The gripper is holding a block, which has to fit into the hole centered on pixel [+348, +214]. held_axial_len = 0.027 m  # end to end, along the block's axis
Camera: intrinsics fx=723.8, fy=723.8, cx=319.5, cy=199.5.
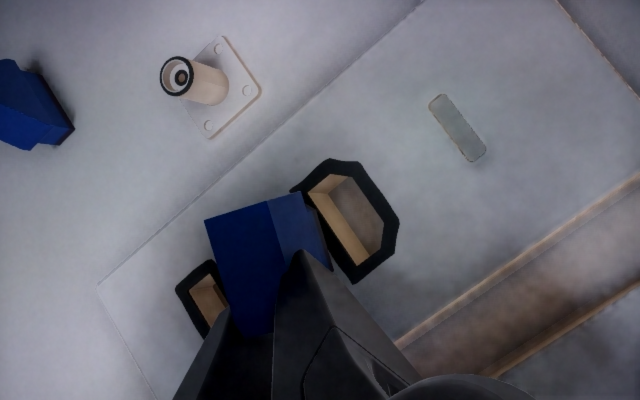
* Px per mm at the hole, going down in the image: 5.0
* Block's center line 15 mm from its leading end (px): (278, 258)
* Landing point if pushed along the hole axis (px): (313, 244)
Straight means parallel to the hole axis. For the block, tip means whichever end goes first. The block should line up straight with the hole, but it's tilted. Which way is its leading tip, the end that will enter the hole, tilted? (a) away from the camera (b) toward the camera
a
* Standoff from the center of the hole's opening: 3.5 mm
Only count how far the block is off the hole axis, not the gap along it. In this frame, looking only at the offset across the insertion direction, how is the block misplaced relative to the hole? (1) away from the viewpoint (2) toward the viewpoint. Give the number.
1
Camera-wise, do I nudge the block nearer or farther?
nearer
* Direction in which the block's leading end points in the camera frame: [0.32, -0.10, 0.94]
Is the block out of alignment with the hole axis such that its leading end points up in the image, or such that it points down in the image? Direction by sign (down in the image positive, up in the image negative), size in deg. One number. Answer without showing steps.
-7
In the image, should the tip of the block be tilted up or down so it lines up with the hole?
down
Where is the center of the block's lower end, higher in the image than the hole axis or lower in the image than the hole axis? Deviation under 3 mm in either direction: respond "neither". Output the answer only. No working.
Lower
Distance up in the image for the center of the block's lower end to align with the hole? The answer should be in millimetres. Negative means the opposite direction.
5.5
